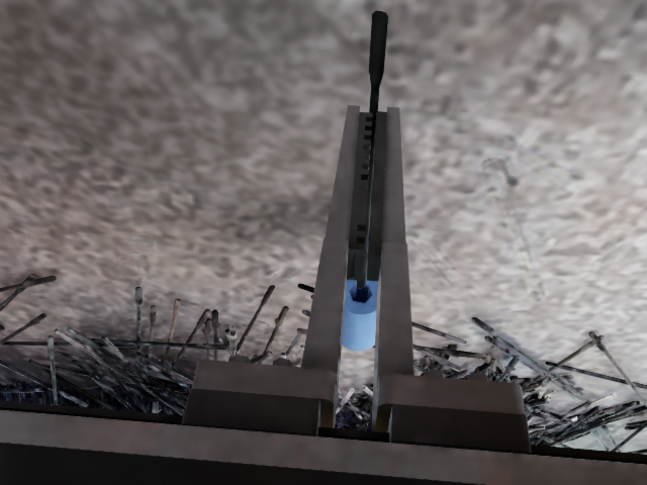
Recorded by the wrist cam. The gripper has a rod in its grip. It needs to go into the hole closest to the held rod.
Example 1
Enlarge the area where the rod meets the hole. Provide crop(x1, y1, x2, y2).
crop(320, 250, 430, 360)
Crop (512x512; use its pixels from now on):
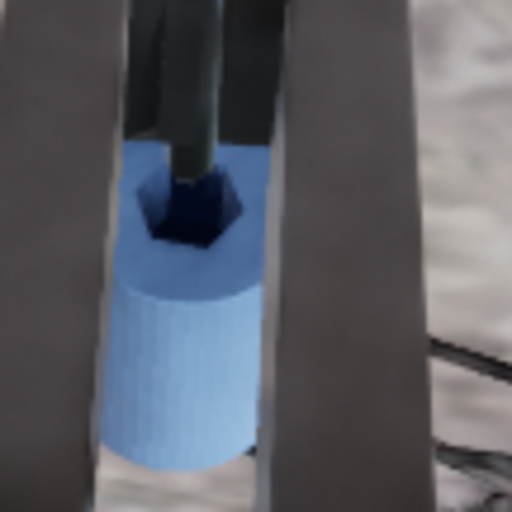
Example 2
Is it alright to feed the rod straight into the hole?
Not yet. Tilt the rod's rear end 5° towards the camera, pivoting on its leading end. Shift the rod 4 mm away from the camera. Then guide it straight in.
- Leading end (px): [188, 175]
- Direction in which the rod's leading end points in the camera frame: [0.00, 0.65, 0.76]
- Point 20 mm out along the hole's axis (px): [198, 77]
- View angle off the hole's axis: 31°
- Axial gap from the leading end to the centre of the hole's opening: 10 mm
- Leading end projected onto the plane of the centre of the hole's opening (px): [183, 236]
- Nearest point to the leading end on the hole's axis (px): [193, 139]
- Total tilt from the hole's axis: 5°
